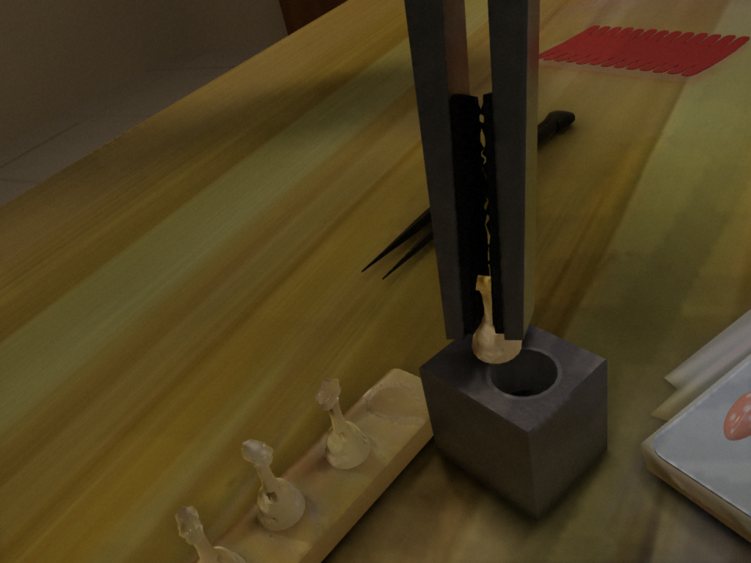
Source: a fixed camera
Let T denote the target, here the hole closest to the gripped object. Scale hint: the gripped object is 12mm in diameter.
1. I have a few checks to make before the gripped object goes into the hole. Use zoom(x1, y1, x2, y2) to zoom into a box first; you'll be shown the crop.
zoom(380, 220, 570, 410)
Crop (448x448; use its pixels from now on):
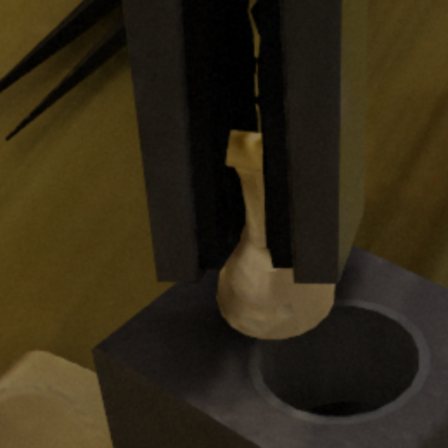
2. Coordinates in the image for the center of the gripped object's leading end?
(276, 296)
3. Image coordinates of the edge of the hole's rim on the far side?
(331, 306)
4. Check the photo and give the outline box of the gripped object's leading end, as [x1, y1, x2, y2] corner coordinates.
[218, 254, 335, 340]
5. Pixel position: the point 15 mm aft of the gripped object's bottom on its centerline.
(258, 192)
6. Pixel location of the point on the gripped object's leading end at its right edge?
(335, 289)
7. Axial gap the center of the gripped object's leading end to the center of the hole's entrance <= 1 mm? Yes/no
yes
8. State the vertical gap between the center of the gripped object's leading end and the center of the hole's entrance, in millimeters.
0.8
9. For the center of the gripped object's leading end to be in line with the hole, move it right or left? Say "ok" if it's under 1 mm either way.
right
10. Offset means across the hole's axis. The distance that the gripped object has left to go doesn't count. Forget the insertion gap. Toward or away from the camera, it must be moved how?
Toward the camera
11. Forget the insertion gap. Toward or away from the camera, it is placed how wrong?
Too far away from the camera
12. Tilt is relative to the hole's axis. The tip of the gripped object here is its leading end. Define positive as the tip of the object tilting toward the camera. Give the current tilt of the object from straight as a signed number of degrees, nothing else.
-5
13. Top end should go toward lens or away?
away
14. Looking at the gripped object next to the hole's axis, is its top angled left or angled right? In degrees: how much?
2° left
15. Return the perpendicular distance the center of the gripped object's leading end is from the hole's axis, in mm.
10.8
